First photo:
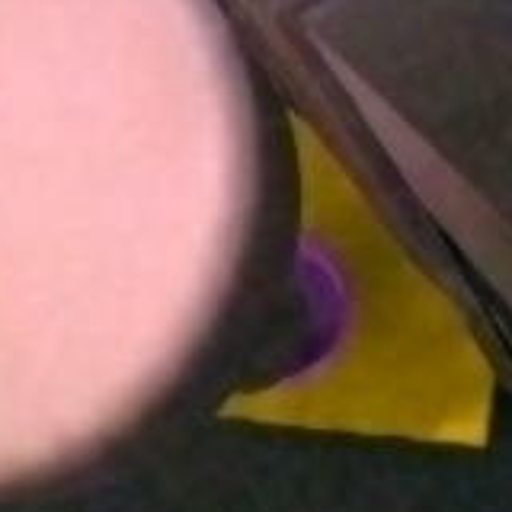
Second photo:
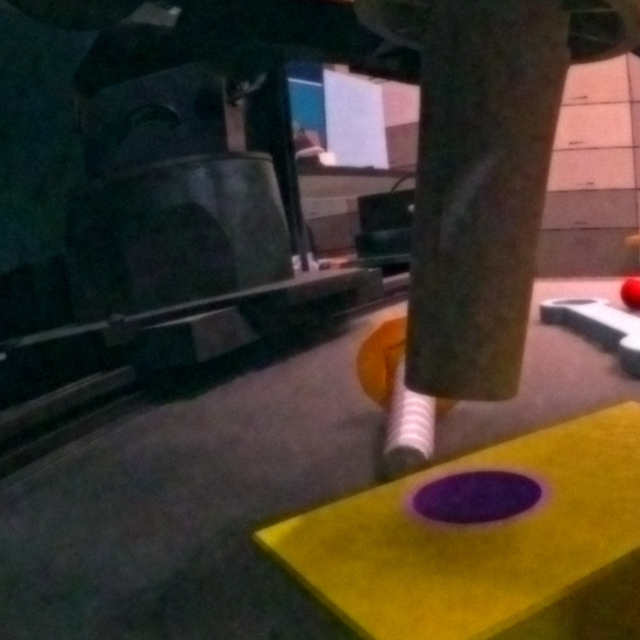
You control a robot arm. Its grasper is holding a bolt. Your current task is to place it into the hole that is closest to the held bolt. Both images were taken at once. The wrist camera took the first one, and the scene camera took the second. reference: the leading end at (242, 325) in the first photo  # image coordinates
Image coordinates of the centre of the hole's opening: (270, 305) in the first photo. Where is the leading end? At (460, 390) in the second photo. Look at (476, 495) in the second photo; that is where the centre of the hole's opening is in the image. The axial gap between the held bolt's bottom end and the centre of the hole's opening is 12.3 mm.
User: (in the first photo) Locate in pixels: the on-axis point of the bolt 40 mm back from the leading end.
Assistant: (68, 238)
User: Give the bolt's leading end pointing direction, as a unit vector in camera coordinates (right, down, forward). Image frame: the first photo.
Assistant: [0.26, 0.20, 0.94]
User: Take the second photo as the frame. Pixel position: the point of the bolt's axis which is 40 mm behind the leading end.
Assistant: (493, 65)
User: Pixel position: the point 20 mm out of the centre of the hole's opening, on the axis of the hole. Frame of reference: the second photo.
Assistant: (462, 331)
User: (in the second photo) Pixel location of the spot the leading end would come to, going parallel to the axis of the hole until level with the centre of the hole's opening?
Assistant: (469, 484)
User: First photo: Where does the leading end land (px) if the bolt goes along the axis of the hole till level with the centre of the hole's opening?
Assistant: (253, 334)
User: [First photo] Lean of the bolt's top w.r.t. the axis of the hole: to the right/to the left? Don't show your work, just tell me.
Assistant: Left
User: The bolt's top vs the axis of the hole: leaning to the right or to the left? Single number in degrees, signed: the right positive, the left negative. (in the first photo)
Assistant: -11
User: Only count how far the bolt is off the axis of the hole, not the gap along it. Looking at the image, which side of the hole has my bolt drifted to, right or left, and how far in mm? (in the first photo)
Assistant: Left, 1.8 mm
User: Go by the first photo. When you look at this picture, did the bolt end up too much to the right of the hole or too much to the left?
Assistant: left
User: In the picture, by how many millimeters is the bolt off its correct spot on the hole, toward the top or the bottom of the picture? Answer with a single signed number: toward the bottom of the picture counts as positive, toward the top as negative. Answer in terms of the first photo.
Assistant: +3.0 mm
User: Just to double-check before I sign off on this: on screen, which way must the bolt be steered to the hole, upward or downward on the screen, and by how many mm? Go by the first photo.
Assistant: Upward, 3.0 mm
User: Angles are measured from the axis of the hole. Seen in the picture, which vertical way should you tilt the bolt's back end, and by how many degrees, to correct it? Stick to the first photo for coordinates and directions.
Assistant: Down, 4°
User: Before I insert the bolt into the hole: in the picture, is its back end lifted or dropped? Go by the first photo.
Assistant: Lifted
